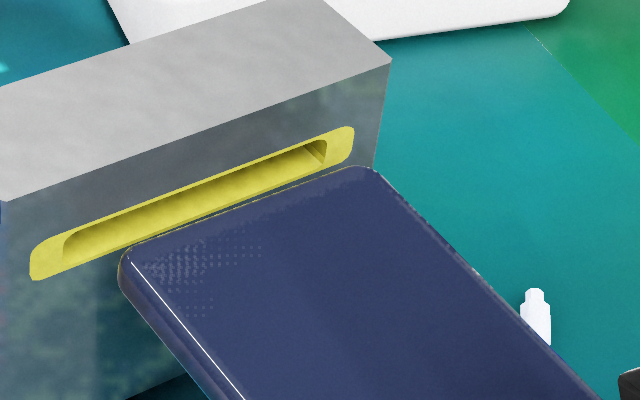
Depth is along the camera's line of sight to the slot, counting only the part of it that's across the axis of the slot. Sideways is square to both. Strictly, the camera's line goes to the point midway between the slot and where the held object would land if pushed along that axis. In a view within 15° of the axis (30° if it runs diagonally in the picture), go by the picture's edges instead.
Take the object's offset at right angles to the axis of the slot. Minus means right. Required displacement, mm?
4 mm

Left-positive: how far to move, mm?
4 mm

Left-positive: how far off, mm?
-4 mm

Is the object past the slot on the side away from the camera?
Yes

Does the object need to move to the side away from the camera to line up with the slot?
No

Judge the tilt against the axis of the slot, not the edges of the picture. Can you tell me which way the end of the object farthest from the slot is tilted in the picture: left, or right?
Left
